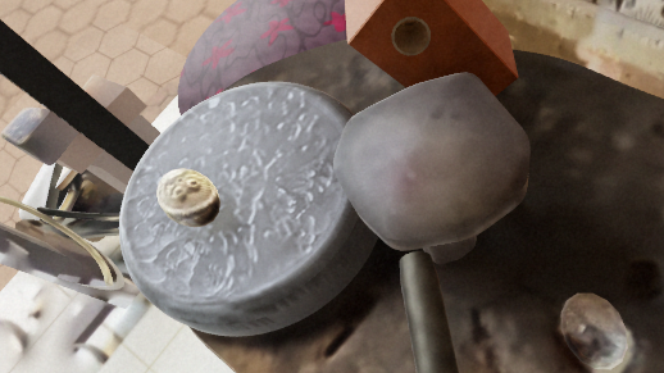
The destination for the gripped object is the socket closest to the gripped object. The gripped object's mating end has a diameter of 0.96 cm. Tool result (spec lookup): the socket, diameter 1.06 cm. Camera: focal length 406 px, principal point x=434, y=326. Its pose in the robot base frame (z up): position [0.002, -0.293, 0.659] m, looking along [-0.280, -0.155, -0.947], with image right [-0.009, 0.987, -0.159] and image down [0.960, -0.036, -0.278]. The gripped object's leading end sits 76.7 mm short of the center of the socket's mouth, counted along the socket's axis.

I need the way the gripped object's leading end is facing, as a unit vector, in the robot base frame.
[-0.98, -0.20, -0.04]
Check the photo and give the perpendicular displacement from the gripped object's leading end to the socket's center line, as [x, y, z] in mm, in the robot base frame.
[-0.7, 6.1, -0.4]
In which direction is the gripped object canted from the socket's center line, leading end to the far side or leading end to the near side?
Far side
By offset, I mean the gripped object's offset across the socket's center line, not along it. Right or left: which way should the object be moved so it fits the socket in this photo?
right
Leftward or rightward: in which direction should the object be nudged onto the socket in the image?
Rightward
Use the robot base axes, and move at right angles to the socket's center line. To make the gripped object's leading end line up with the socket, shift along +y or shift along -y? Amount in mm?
6 mm +y
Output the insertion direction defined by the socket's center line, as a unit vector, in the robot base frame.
[-0.99, -0.12, 0.00]
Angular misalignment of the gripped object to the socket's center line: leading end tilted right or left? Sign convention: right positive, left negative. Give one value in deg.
-5
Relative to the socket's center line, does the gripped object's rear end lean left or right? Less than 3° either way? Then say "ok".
Right
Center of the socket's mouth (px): x=411, y=37
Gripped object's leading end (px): x=415, y=260
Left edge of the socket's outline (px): x=394, y=39
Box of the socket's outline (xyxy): [394, 19, 428, 53]
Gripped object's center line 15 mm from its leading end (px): x=425, y=312
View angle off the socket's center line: 37°
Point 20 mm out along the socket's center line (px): x=417, y=86
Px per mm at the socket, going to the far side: 3.1
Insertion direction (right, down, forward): [-0.11, -0.95, 0.30]
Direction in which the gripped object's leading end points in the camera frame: [-0.19, -0.92, 0.34]
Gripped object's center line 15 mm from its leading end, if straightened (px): x=421, y=314
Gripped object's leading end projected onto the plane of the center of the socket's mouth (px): x=391, y=40
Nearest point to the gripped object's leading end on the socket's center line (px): x=439, y=256
